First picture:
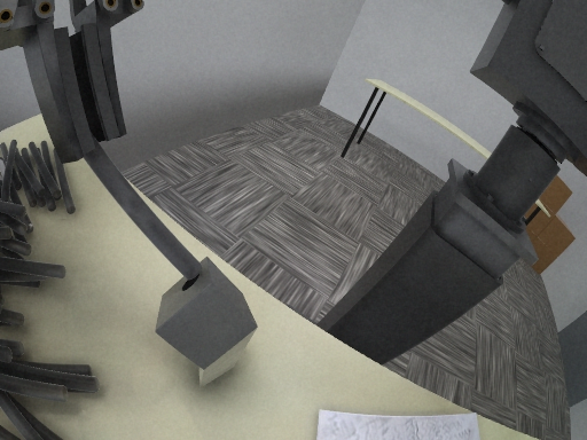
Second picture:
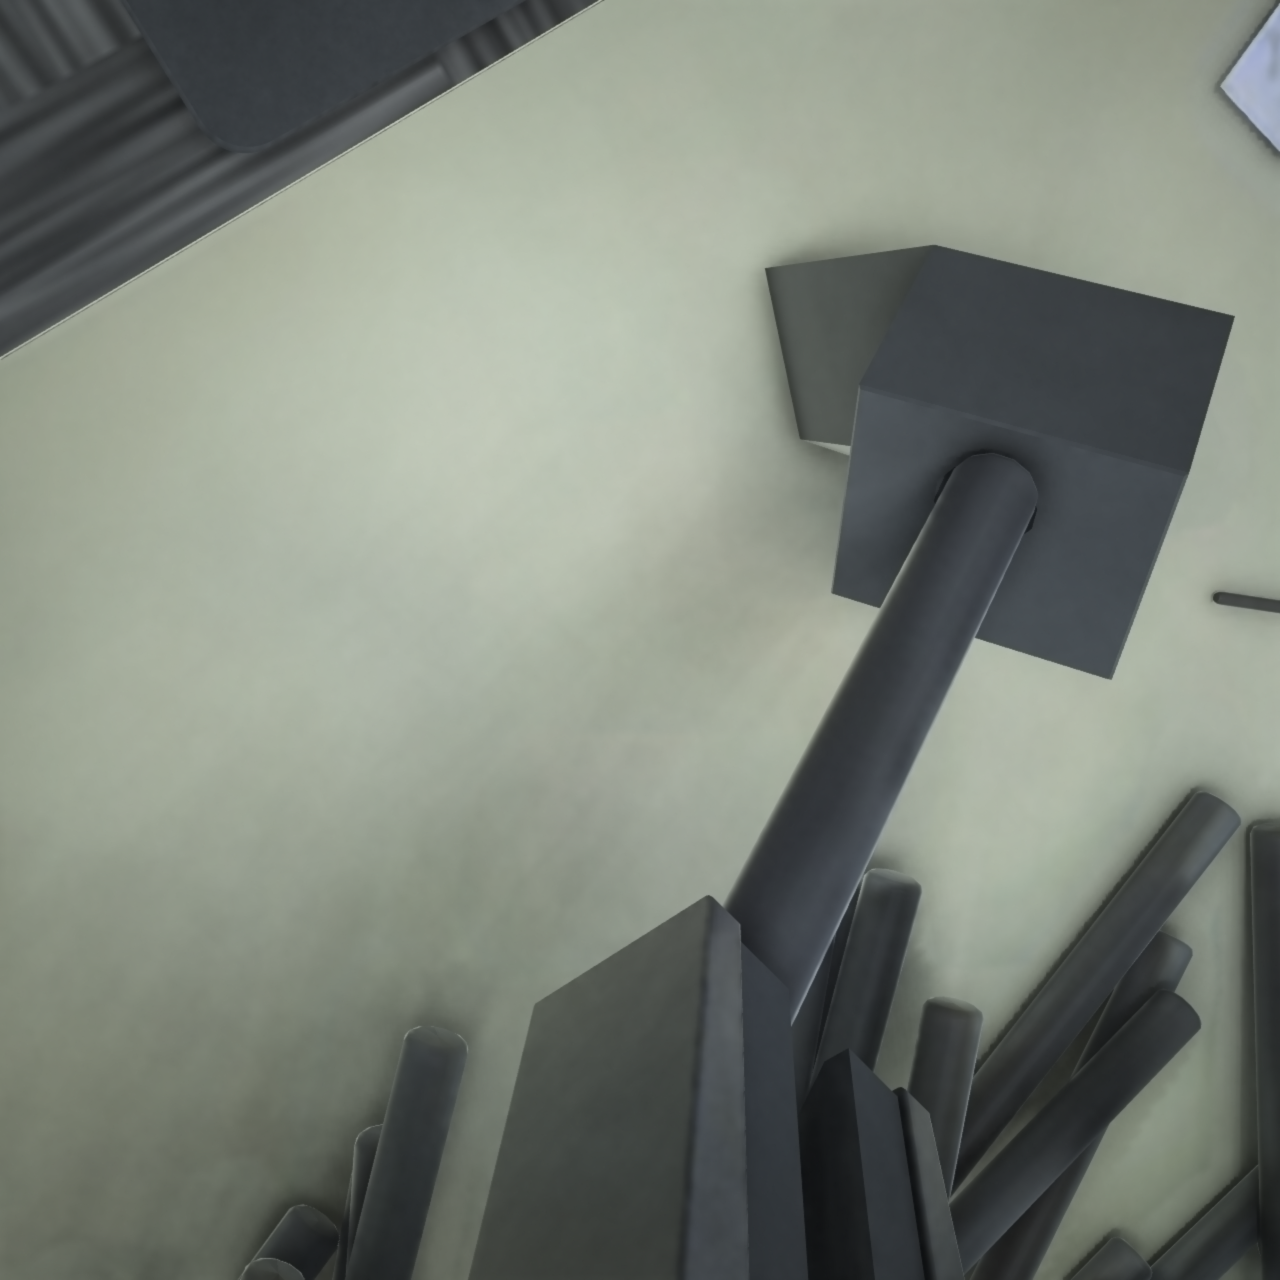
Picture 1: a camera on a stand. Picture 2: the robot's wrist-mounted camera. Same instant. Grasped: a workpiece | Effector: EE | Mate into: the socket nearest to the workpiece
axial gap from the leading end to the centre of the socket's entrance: 1.6 mm
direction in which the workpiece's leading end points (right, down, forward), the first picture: [0.60, 0.74, 0.30]

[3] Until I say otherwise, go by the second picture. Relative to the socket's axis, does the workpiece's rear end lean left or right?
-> left

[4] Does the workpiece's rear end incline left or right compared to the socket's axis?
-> left
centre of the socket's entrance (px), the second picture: [984, 504]
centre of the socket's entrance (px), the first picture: [190, 281]
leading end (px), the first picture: [196, 273]

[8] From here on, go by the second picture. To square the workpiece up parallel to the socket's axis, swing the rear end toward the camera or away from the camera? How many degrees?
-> toward, 2°

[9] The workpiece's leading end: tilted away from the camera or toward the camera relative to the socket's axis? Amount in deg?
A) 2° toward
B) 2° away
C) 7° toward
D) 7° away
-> A
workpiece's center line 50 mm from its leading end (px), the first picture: [131, 202]
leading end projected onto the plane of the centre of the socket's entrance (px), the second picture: [1001, 473]

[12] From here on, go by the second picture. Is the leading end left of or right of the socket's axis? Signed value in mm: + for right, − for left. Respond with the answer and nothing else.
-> +0.5

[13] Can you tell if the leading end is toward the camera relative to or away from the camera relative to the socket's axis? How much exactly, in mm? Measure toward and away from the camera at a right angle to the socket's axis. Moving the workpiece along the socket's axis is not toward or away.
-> toward, 5.9 mm

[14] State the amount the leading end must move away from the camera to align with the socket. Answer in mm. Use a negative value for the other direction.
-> +5.9
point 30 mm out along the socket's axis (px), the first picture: [151, 240]
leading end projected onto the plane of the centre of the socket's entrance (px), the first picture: [198, 275]
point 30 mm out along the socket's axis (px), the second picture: [916, 668]
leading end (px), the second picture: [998, 481]
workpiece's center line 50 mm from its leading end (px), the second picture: [848, 781]

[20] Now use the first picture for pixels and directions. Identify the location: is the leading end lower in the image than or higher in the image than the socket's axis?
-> higher

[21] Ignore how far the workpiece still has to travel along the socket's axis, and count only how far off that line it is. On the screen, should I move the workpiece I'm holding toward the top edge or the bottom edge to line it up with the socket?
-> bottom
